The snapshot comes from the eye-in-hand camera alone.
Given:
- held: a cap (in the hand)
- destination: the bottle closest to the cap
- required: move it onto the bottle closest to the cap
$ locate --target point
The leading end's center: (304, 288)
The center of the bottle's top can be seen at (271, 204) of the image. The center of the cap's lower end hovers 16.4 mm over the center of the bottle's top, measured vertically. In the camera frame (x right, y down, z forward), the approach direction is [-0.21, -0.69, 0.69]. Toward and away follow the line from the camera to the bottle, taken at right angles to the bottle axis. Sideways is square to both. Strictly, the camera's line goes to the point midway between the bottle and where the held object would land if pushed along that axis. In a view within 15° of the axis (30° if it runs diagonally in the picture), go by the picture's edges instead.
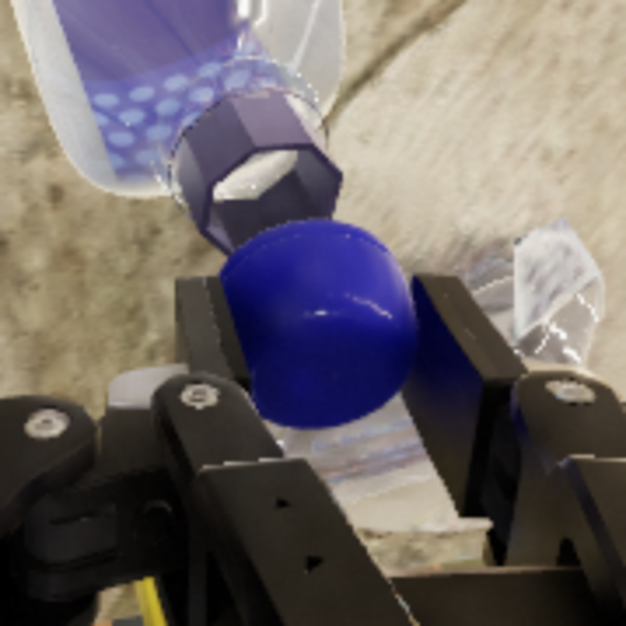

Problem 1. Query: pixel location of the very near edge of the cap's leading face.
(271, 223)
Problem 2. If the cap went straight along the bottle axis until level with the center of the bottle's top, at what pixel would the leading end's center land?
(272, 228)
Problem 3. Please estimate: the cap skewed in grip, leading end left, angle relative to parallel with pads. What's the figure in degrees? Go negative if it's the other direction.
0
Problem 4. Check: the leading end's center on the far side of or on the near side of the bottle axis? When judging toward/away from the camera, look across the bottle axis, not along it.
far side
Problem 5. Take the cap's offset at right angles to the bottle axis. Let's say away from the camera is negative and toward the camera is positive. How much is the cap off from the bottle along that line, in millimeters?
-5.1 mm
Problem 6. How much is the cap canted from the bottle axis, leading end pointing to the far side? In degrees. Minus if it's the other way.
5
